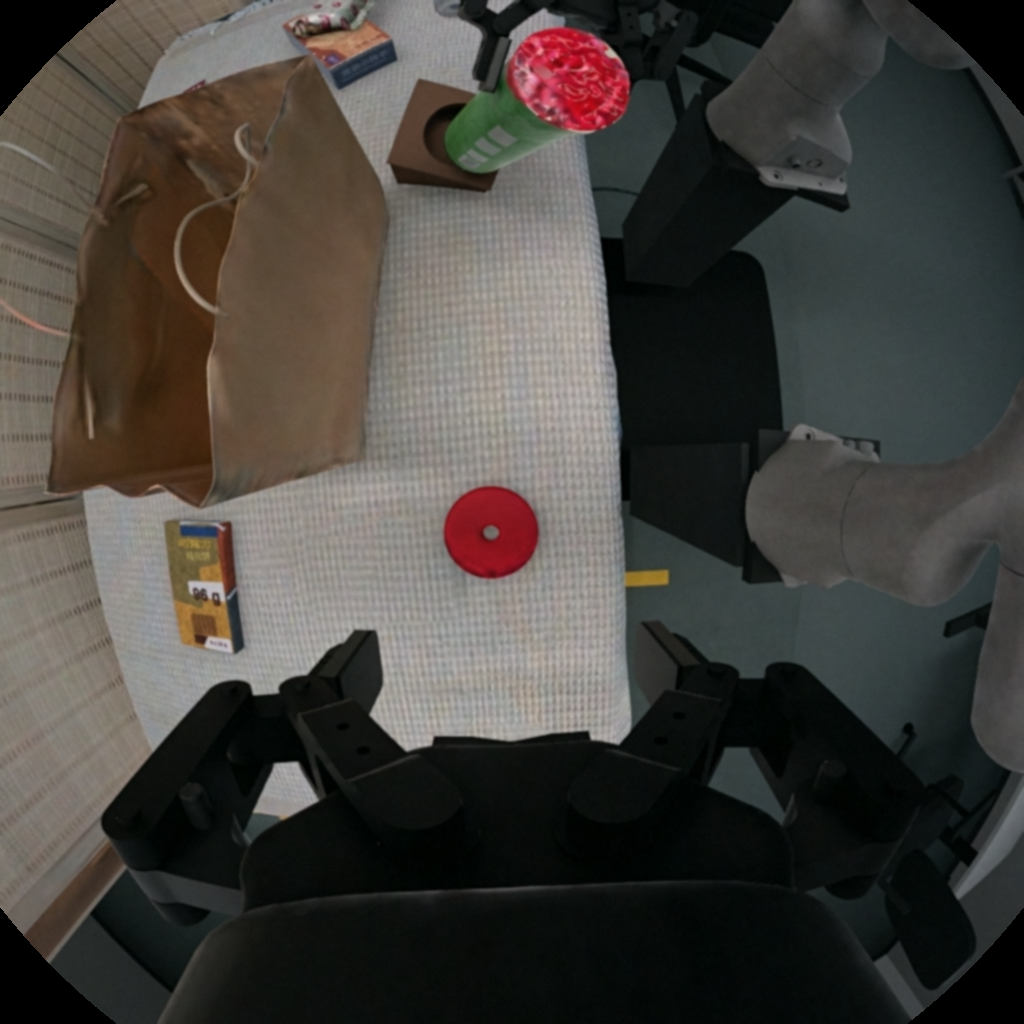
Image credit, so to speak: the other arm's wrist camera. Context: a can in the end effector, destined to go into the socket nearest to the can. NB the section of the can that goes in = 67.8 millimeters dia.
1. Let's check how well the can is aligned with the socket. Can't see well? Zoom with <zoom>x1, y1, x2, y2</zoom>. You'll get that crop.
<zoom>400, 10, 600, 210</zoom>
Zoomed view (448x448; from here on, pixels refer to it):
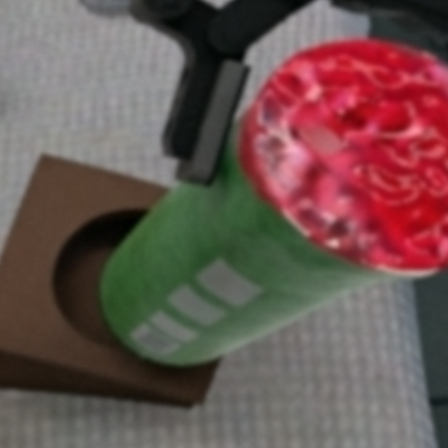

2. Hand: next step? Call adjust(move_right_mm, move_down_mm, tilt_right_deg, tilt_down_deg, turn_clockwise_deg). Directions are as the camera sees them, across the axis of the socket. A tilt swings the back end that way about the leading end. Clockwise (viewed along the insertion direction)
adjust(-17.0, -10.0, -8, 7, 0)
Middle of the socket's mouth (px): (133, 279)
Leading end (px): (176, 296)
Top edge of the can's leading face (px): (173, 227)
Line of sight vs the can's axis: 19°
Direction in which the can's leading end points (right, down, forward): [-0.31, -0.55, 0.78]

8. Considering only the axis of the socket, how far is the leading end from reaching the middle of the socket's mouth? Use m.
Can't tell exactly from nearly end-on: roughly 0.0000 to 0.0480 m. A look from the side would settle it.
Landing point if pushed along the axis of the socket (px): (173, 298)
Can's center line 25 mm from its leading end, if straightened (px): (183, 291)
